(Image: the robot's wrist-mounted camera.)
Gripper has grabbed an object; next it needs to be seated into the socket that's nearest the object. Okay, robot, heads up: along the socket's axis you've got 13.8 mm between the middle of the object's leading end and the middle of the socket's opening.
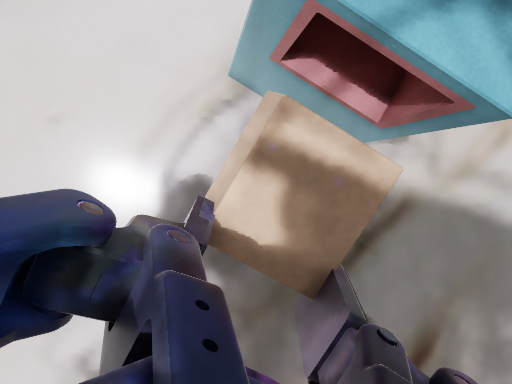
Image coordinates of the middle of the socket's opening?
[353, 78]

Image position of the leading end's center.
[327, 123]

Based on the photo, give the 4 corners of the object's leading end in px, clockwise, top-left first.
[267, 89], [284, 93], [405, 168], [356, 144]

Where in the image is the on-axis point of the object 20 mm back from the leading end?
[295, 174]

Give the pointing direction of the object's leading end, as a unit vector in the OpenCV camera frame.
[0.51, -0.84, -0.18]

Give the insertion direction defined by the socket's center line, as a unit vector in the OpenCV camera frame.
[0.50, -0.87, 0.02]

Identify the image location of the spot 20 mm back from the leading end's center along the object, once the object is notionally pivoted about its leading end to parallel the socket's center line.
[297, 175]

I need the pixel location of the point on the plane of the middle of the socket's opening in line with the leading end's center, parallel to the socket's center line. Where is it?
[347, 88]

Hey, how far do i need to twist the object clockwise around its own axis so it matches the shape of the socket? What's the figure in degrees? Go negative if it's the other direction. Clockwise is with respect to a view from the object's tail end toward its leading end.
-3

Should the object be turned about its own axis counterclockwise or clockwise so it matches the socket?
counterclockwise

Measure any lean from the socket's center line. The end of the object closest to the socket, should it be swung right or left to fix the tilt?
It should be swung left.

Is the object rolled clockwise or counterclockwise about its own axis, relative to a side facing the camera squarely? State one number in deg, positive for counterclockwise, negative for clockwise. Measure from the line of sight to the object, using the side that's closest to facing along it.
-14

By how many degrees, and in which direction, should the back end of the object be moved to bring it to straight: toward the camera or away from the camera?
12°, toward the camera

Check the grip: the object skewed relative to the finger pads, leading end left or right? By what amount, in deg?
3 degrees right

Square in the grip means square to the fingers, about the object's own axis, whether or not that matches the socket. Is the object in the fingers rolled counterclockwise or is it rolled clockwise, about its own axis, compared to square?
clockwise

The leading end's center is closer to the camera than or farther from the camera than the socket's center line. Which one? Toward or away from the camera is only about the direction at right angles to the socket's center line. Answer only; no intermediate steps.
farther

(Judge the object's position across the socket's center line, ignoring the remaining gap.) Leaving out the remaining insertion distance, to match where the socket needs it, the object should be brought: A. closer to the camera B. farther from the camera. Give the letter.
A
